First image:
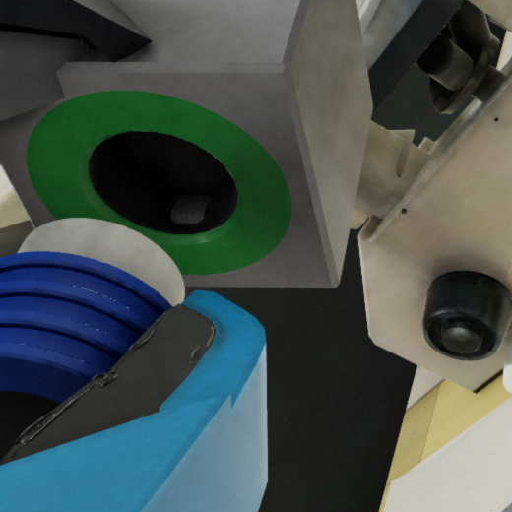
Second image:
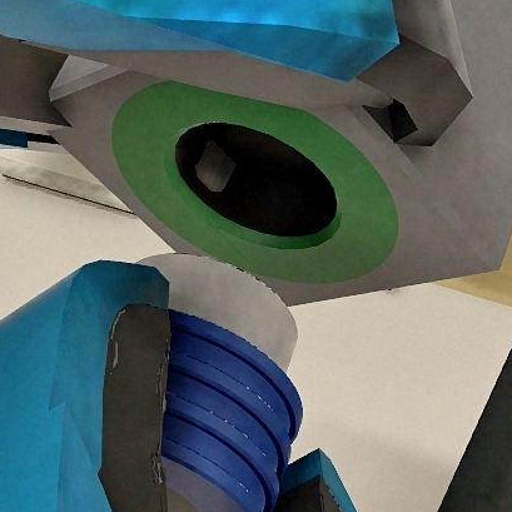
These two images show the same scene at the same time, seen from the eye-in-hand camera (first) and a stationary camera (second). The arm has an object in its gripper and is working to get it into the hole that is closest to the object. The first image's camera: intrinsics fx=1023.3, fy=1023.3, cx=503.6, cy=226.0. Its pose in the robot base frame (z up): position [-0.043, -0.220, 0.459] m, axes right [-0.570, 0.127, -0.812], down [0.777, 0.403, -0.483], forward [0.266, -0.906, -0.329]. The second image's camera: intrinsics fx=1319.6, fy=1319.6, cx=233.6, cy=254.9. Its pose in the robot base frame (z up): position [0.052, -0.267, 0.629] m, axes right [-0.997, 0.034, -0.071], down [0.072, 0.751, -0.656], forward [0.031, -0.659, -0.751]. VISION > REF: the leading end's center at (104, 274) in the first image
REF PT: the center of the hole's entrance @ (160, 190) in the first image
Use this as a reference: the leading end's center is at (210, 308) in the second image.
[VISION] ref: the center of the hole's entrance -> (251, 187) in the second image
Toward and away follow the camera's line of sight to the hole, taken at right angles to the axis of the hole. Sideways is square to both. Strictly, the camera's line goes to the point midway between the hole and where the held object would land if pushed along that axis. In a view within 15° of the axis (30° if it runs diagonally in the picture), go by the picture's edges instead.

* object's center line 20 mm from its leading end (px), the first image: (69, 351)
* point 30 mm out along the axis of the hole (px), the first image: (123, 294)
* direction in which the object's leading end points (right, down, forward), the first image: [0.03, -0.67, 0.74]
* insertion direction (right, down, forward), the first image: [0.03, -0.73, 0.68]
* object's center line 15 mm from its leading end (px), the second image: (182, 379)
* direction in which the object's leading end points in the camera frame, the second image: [0.30, -0.77, 0.57]
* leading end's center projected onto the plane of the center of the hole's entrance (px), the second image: (272, 175)
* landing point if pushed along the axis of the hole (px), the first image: (145, 167)

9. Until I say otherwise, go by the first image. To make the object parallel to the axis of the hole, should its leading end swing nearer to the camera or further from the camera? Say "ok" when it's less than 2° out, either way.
nearer

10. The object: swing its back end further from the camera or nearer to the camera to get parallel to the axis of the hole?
further

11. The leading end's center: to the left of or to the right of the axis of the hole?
left

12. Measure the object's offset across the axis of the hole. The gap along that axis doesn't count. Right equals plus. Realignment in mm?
4.7 mm

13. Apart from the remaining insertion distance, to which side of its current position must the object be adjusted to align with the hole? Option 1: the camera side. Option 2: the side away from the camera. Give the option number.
2

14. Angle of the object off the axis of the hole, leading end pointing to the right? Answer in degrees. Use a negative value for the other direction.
3

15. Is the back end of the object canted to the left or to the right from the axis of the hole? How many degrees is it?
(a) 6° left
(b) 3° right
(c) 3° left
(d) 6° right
c
